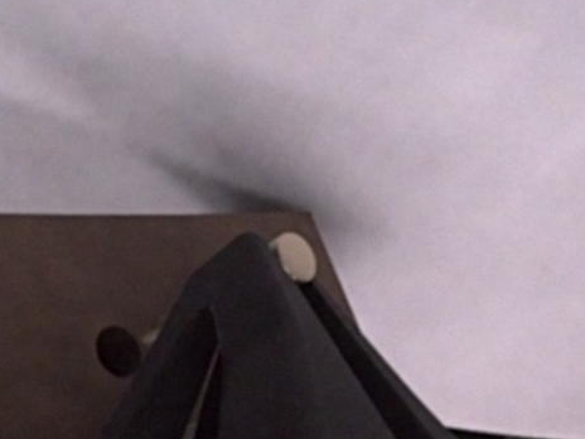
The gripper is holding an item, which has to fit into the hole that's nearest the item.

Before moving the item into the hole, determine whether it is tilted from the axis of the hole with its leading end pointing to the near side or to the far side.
far side
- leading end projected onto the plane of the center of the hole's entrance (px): (119, 349)
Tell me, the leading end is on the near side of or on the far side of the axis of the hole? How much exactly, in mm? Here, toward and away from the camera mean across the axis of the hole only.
0.4 mm to the far side
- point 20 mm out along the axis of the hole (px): (182, 320)
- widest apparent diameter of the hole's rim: 55 px
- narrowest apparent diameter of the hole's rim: 42 px
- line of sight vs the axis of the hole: 40 deg
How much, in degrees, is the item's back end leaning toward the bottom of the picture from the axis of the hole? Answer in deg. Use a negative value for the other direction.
0
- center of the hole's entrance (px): (118, 351)
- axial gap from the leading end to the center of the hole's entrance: 10.1 mm
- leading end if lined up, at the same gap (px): (148, 336)
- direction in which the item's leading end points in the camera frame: [-0.59, 0.53, 0.61]
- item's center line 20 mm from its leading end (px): (214, 302)
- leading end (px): (149, 334)
